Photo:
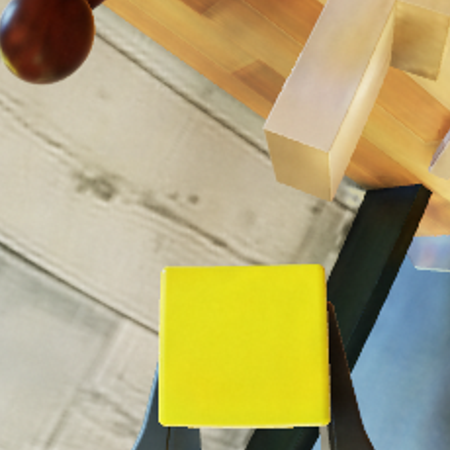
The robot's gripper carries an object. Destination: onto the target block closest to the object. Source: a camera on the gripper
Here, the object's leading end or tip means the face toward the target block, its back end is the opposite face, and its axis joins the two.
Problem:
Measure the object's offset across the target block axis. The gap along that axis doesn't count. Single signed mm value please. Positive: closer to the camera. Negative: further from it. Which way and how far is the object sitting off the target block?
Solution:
-4.2
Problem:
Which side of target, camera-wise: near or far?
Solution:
Far.
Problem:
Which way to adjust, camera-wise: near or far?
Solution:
Near.
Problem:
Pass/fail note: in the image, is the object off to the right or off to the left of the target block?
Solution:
Off to the right
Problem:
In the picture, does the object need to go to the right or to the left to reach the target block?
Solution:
It needs to go to the left.
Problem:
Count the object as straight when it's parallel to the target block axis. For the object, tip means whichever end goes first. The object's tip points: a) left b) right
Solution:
a
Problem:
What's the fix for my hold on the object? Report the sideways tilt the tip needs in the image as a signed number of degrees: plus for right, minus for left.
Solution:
26°
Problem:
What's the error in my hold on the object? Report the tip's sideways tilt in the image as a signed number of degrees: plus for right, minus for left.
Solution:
-26°
